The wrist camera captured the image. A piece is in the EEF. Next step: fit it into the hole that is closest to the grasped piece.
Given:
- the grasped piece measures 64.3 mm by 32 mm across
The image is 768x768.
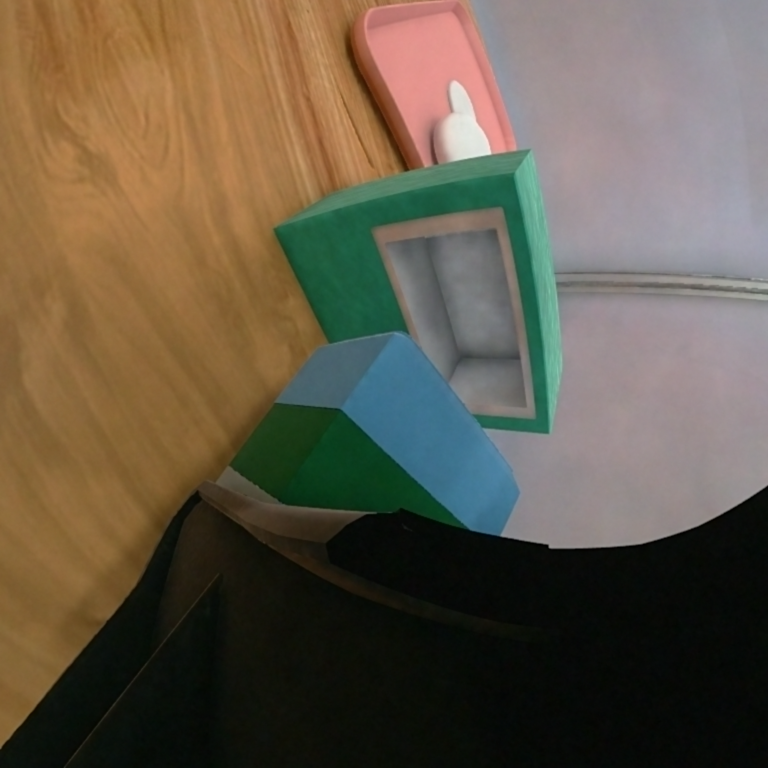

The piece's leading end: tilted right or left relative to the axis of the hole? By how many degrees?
Right, 4 deg
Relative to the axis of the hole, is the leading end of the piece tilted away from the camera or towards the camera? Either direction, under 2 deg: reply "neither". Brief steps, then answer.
Leading end at [434, 411]
20 mm back along its center line: [398, 472]
If it were straight, that would be at [405, 469]
The difference has a component of 8.3 px away from the camera
At about 1.85 px/mm, that's 8.3 / 1.85 = 4.5 mm
Its back end leans asin(4.5 / 20) = 13° that way, so its leading end points towards the camera
Final answer: Towards
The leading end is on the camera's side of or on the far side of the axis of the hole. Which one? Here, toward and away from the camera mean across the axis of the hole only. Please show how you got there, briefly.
Leading end at [434, 411], hole at [464, 330]
Gap along the axis ≈ 32.6 mm
Pushed straight in, it lands at [467, 341]
Its miss has a component of 7.5 px away from the camera
Scale that way ≈ 2.31 px/mm
Offset = 7.5 / 2.31 = 3.2 mm
Final answer: Far side
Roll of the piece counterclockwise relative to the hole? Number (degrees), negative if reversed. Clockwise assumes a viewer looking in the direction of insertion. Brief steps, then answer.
Across its leading end, its midline runs from [367, 333] to [482, 468]
Matched to the hole, that would run from [392, 332] to [461, 463]
So it's rolled about 16° counterclockwise
Final answer: 16
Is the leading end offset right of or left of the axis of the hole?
Right
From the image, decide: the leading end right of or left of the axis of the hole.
Right
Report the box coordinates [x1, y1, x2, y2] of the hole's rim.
[384, 227, 527, 407]
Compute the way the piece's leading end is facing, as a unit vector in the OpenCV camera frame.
[0.51, -0.75, 0.41]
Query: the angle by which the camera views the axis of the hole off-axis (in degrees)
39 deg
